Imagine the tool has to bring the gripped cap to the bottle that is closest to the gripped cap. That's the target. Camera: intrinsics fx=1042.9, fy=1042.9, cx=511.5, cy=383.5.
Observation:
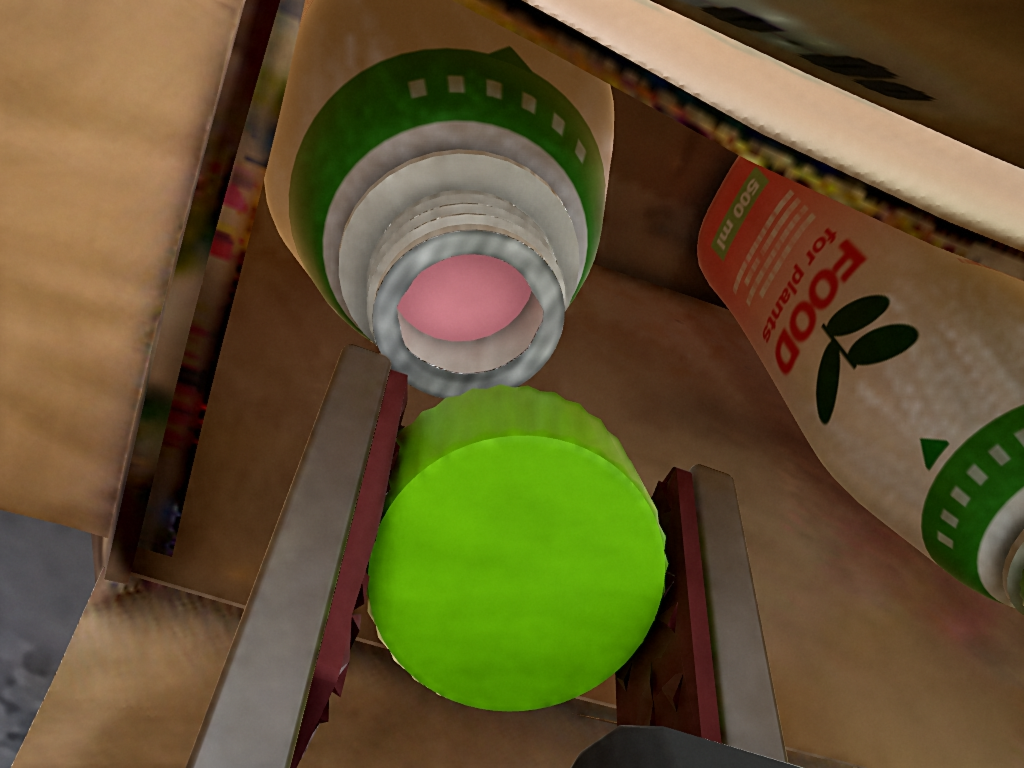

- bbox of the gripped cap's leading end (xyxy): [365, 385, 639, 643]
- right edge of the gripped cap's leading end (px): (639, 492)
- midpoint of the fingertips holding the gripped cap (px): (517, 468)
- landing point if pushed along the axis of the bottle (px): (481, 389)
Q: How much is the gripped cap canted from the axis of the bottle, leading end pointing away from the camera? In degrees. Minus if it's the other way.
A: 18
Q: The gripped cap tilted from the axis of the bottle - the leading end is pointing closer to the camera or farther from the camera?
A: farther
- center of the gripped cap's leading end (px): (504, 518)
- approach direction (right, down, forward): [-0.12, -0.53, 0.84]
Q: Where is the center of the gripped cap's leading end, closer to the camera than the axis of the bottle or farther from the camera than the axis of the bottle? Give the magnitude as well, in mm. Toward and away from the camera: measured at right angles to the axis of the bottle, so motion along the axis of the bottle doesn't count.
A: farther, 11.1 mm
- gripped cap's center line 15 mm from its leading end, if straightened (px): (521, 611)
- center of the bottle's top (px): (469, 319)
